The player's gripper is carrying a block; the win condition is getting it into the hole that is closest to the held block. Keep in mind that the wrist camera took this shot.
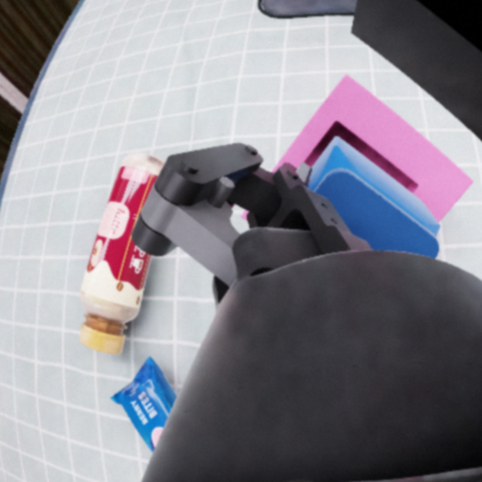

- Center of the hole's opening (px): x=345, y=194
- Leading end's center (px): x=347, y=212
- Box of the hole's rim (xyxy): [272, 119, 419, 261]
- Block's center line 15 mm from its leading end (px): x=347, y=221

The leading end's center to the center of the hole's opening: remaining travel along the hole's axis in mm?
Hard to tell from this far: about 5 to 28 mm. A closer look would help.
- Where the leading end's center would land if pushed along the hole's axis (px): x=345, y=200

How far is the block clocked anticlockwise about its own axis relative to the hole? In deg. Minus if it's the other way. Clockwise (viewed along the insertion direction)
1

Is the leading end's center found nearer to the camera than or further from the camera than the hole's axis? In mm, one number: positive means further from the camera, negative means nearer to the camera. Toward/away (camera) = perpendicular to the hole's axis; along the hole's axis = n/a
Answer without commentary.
3.9

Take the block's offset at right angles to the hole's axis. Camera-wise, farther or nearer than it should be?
Farther

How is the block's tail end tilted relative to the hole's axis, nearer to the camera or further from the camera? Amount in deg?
0°

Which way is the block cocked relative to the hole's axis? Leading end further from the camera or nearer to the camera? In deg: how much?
0°
